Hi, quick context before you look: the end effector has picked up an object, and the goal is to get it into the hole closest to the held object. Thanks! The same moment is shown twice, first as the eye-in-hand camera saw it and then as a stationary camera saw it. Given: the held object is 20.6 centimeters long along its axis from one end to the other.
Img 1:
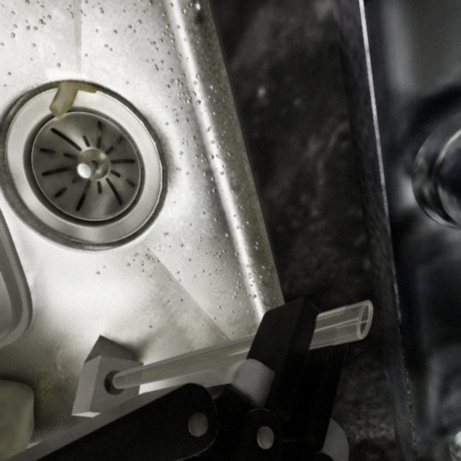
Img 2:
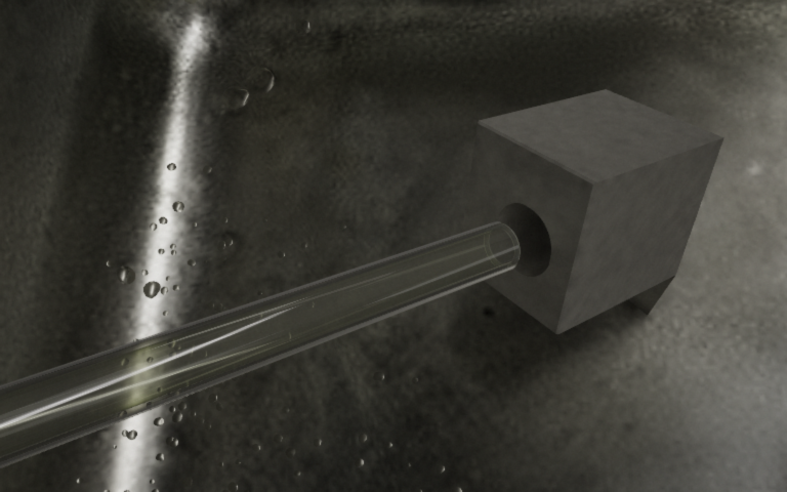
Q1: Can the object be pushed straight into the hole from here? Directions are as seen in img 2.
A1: Yes. It's lined up and straight, so guide it straight in.
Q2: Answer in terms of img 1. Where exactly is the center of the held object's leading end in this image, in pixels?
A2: [119, 380]
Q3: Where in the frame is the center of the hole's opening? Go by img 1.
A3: [115, 382]
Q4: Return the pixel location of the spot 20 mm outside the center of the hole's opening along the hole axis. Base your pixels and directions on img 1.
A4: [126, 379]
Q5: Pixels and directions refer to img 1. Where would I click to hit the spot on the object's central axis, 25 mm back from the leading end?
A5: [133, 377]
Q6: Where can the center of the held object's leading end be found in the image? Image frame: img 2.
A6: [503, 245]
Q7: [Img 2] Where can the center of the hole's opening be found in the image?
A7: [522, 240]
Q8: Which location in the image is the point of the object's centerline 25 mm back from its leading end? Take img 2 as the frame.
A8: [407, 280]
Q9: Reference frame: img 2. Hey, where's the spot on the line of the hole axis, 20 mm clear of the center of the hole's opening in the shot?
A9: [449, 268]
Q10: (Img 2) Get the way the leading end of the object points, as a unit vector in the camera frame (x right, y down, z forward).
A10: [0.80, -0.26, 0.54]
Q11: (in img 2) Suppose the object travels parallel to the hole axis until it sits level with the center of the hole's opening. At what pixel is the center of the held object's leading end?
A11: [516, 240]
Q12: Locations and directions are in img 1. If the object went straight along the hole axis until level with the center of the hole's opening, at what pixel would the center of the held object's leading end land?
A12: [117, 381]
